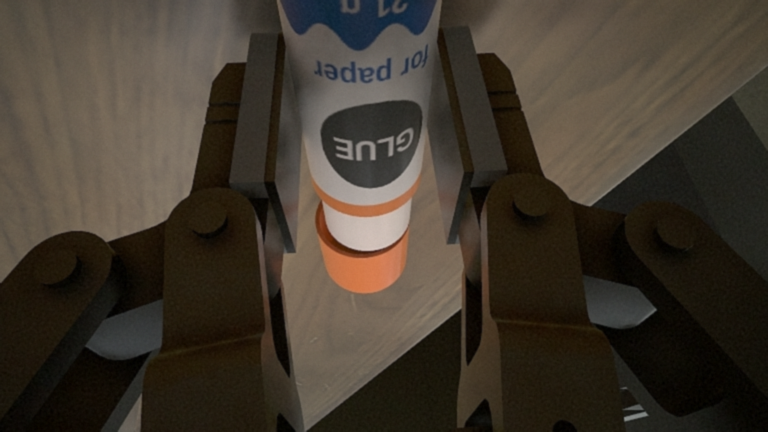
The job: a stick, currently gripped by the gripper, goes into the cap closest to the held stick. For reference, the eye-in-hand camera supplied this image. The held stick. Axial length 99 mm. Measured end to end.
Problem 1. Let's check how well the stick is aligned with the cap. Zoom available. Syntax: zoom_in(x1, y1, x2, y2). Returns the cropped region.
zoom_in(220, 0, 580, 360)
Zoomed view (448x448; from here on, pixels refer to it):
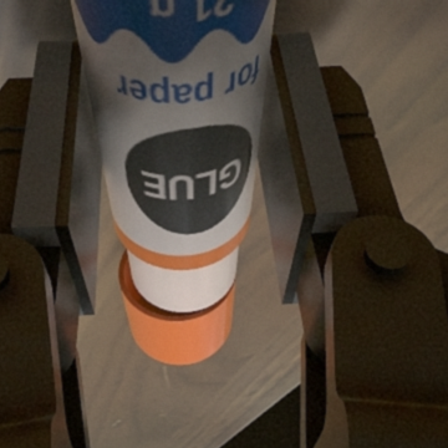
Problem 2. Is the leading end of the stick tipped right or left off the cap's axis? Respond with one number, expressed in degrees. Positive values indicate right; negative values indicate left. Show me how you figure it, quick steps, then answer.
Leading end at [183, 266]
50 mm back along its center line: [177, 102]
If it were straight, that would be at [174, 98]
The difference has a component of 3.6 px right
At about 6.06 px/mm, that's 3.6 / 6.06 = 0.6 mm
Its rear end leans asin(0.6 / 50) = 1° that way, so its leading end points left
Answer: -1
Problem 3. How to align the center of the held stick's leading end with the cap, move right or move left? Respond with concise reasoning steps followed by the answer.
Leading end at [183, 266], cap at [177, 269]
Gap along the axis ≈ 1.6 mm
Pushed straight in, it lands at [183, 269]
Its miss has a component of 6.6 px right
Scale that way ≈ 4.23 px/mm
Offset = 6.6 / 4.23 = 1.6 mm
Answer: Left
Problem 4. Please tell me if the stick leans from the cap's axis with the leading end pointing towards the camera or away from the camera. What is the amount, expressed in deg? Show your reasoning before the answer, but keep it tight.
Leading end at [183, 266]
50 mm back along its center line: [177, 102]
If it were straight, that would be at [174, 98]
The difference has a component of 3.7 px towards the camera
At about 4.13 px/mm, that's 3.7 / 4.13 = 0.9 mm
Its rear end leans asin(0.9 / 50) = 1° that way, so its leading end points away from the camera
Answer: Away, 1°
